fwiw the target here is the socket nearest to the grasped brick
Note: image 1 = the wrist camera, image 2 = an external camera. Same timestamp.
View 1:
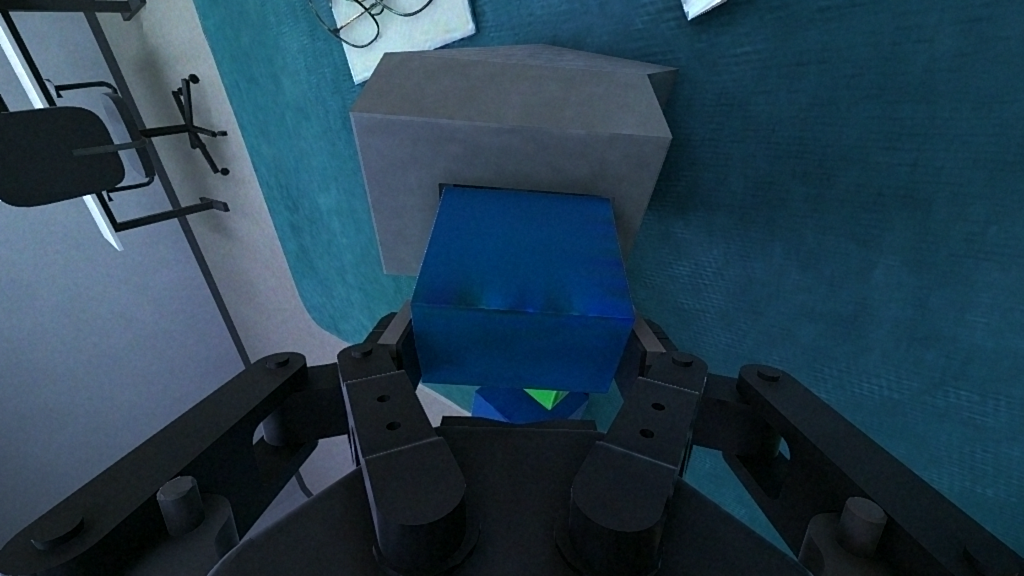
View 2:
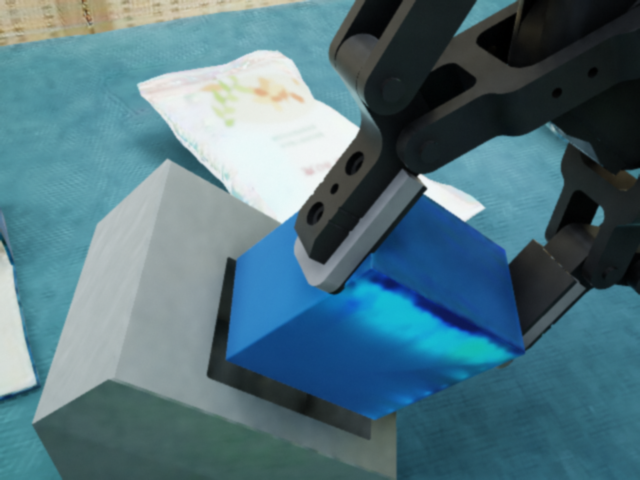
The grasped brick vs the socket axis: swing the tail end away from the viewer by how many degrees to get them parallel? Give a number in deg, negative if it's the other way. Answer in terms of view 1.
4
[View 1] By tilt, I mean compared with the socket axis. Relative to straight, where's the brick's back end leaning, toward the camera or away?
It's leaning toward the camera.
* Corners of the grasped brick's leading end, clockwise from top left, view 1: [444, 185], [610, 197], [592, 272], [448, 262]
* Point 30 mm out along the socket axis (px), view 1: [521, 285]
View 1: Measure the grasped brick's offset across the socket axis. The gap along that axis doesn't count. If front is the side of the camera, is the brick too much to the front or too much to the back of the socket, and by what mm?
Too much to the front, 3 mm.
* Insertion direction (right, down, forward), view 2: [-0.66, 0.40, 0.64]
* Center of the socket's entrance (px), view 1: [523, 232]
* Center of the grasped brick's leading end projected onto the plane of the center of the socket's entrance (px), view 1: [524, 227]
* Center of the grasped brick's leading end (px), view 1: [523, 232]
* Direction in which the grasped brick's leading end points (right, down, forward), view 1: [0.03, -0.69, 0.72]
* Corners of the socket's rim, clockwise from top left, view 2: [227, 256], [373, 330], [371, 441], [206, 377]
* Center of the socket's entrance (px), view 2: [300, 350]
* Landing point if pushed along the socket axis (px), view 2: [301, 343]
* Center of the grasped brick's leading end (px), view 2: [307, 341]
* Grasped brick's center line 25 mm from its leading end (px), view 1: [523, 272]
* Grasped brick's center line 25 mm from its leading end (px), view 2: [358, 311]
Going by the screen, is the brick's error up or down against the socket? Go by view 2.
The error is up on the screen.
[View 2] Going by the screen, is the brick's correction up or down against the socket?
The correction is down on the screen.
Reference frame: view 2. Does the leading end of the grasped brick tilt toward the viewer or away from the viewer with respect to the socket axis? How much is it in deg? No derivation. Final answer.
Toward, 3°
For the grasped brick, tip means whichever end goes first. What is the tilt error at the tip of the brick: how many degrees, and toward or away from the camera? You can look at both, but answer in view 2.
3° toward the camera
